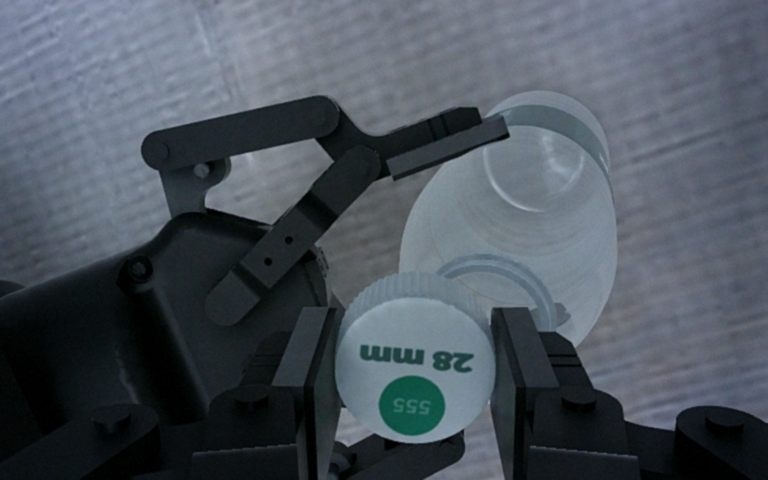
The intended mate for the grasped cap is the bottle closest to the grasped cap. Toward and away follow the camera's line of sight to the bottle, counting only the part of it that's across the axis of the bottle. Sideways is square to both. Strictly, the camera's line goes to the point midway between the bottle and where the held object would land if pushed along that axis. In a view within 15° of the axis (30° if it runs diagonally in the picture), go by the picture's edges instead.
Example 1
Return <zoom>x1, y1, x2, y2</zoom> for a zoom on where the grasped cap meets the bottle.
<zoom>280, 150, 610, 480</zoom>
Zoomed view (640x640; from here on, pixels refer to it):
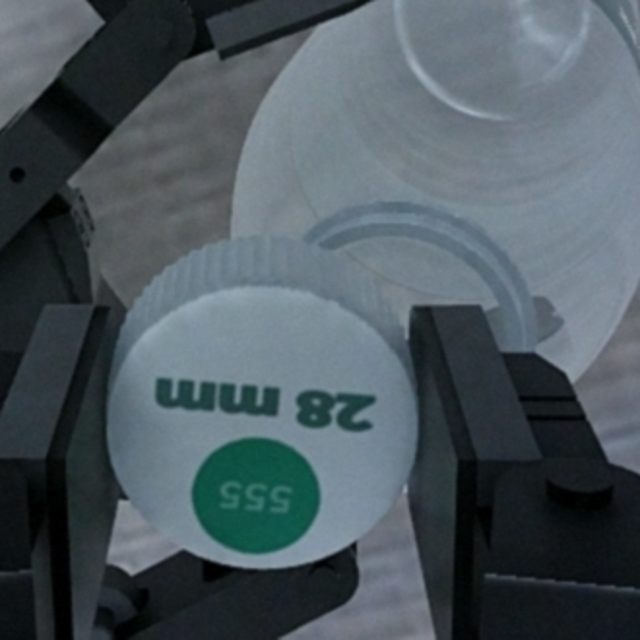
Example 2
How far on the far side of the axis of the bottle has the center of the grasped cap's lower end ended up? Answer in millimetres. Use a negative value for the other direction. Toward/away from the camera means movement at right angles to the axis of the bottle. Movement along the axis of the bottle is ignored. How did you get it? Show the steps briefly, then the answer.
Leading end at (262, 376), bottle at (381, 384)
Gap along the axis ≈ 11.3 mm
Pushed straight on, it lands at (283, 336)
Its miss has a component of 4.6 px nearer to the camera
Scale that way ≈ 8.35 px/mm
Offset = 4.6 / 8.35 = 0.6 mm
Answer: -0.6
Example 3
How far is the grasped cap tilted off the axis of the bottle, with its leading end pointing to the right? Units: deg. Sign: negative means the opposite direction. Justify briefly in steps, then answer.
Leading end at (262, 376)
10 mm back along its center line: (262, 415)
If it were straight, that would be at (241, 415)
The difference has a component of 19.7 px to the right
At about 10.32 px/mm, that's 19.7 / 10.32 = 1.9 mm
Its rear end leans asin(1.9 / 10) = 11° that way, so its leading end points to the left
Answer: -11
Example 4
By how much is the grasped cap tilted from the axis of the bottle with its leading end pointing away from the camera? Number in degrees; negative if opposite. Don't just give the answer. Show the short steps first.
Leading end at (262, 376)
10 mm back along its center line: (262, 415)
If it were straight, that would be at (241, 415)
The difference has a component of 7.7 px nearer to the camera
At about 9.23 px/mm, that's 7.7 / 9.23 = 0.8 mm
Its rear end leans asin(0.8 / 10) = 5° that way, so its leading end points further from the camera
Answer: 5
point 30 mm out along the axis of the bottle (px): (337, 513)
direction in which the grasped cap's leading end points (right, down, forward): [0.03, -0.26, 0.96]
